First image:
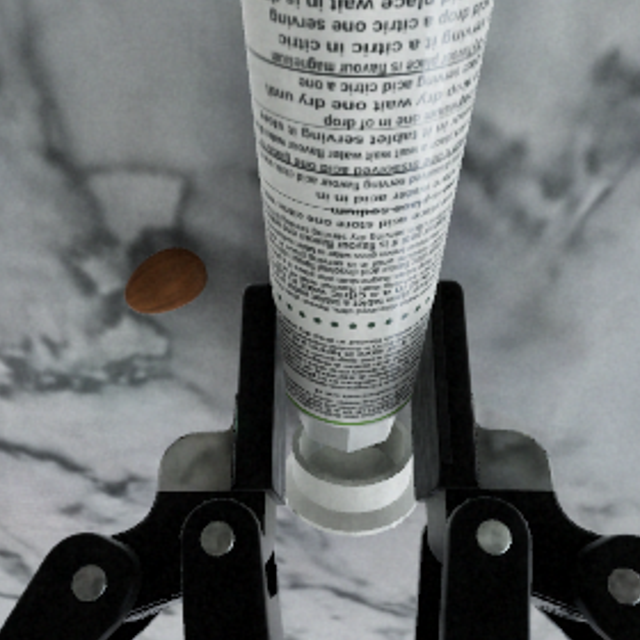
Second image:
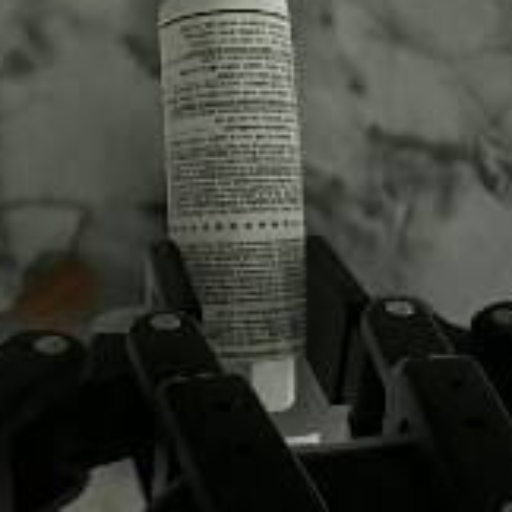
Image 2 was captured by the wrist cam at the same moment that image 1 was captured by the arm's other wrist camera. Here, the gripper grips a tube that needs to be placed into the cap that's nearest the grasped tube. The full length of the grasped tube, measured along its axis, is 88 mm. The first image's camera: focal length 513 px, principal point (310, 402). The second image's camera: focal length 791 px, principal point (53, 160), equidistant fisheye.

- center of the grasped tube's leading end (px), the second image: (241, 403)
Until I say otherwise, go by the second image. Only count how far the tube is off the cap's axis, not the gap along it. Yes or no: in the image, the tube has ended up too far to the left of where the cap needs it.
Yes
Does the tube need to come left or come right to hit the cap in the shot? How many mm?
Right, 1.6 mm
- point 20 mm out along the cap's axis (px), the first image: (353, 372)
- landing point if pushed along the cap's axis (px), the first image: (346, 434)
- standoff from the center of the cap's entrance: 7.7 mm
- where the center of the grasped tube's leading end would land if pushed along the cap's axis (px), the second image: (243, 438)
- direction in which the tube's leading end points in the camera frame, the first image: [0.03, 0.63, 0.78]
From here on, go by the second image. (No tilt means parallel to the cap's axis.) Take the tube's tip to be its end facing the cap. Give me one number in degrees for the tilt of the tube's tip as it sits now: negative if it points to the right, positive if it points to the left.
+3°
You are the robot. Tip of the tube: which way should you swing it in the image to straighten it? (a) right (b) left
a
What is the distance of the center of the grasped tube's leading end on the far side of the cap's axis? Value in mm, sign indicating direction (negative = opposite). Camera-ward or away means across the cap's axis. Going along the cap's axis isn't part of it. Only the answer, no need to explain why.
+2.2
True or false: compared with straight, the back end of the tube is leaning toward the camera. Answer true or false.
true
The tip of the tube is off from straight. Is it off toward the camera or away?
away
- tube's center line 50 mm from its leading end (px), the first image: (356, 212)
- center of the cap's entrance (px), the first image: (351, 441)
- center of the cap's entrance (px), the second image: (250, 438)
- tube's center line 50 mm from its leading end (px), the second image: (234, 174)
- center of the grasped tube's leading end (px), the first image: (347, 409)
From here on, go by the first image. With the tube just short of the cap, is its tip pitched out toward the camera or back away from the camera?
Back away from the camera
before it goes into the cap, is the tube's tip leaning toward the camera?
no
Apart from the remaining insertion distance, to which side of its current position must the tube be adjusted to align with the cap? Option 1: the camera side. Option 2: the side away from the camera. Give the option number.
1
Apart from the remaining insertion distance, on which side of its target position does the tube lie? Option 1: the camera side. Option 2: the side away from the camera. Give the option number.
2
